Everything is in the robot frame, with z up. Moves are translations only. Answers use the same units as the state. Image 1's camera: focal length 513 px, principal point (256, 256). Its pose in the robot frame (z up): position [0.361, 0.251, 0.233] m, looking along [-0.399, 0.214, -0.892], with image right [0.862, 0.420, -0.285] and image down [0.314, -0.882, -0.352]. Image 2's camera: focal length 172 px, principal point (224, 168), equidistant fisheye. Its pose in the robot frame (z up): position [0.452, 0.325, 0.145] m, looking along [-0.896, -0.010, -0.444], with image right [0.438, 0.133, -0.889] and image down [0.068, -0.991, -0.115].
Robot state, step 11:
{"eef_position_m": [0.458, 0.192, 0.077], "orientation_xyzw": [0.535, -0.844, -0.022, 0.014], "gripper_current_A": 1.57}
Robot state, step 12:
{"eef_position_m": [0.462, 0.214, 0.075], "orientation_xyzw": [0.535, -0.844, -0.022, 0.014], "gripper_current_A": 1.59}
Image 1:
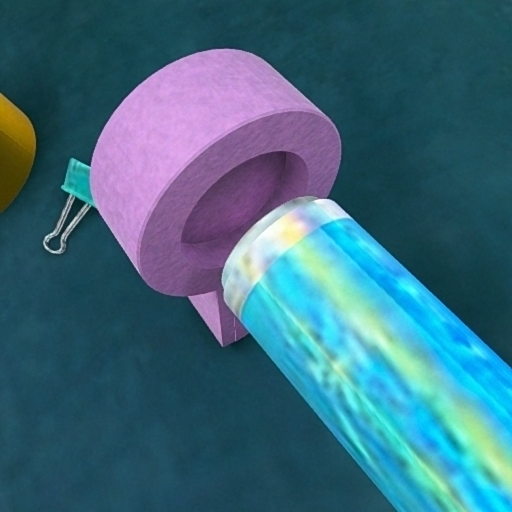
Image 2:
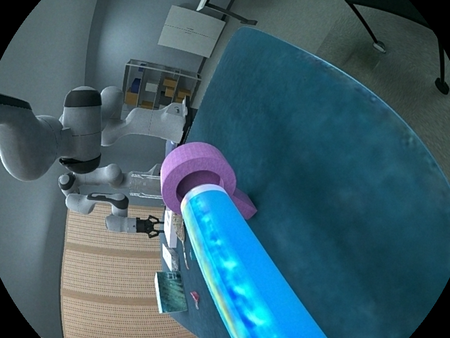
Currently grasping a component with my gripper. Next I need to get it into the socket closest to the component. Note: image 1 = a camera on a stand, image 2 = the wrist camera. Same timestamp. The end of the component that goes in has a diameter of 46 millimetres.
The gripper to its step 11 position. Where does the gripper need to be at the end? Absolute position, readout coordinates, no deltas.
[0.458, 0.192, 0.077]
